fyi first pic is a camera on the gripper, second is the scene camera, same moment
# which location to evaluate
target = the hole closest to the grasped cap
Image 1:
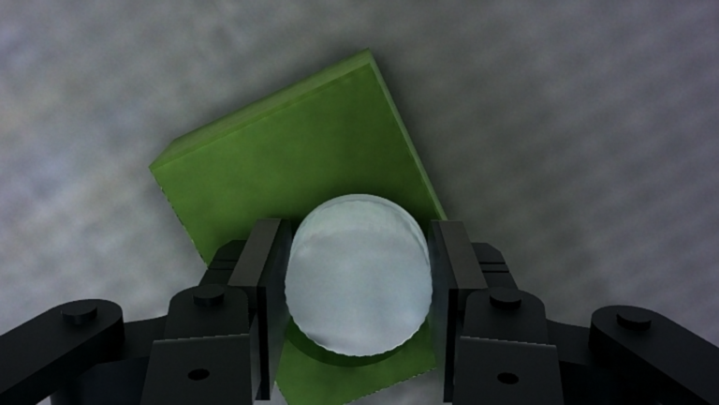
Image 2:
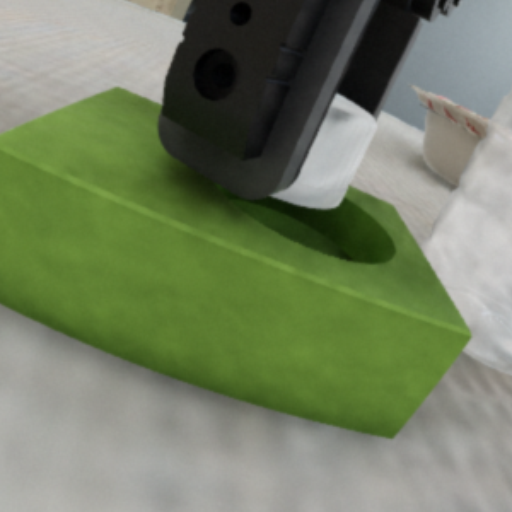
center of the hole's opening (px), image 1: (349, 298)
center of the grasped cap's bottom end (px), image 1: (359, 259)
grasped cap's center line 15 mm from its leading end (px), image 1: (357, 291)
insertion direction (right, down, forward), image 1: [0.00, -0.34, 0.94]
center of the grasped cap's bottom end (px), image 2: (266, 164)
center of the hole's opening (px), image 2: (304, 203)
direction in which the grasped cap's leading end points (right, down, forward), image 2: [-0.44, 0.84, 0.31]
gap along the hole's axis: 2.1 mm
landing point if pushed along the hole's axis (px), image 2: (261, 174)
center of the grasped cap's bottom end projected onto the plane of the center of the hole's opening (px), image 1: (359, 255)
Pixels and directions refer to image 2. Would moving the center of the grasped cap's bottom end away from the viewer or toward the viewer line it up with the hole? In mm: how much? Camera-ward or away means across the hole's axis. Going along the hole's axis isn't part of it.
toward, 5.2 mm
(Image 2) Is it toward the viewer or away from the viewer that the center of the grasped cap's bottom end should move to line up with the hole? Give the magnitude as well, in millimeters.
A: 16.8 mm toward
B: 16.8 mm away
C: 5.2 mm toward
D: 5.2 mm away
C
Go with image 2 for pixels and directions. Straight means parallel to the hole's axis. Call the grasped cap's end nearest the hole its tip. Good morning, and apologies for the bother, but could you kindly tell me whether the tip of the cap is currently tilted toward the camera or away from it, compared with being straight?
Away
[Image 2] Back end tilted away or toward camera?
toward
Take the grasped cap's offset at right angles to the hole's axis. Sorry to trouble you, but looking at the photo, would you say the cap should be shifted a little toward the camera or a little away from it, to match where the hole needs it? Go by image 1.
away
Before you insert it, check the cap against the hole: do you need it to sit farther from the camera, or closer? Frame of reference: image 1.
Farther
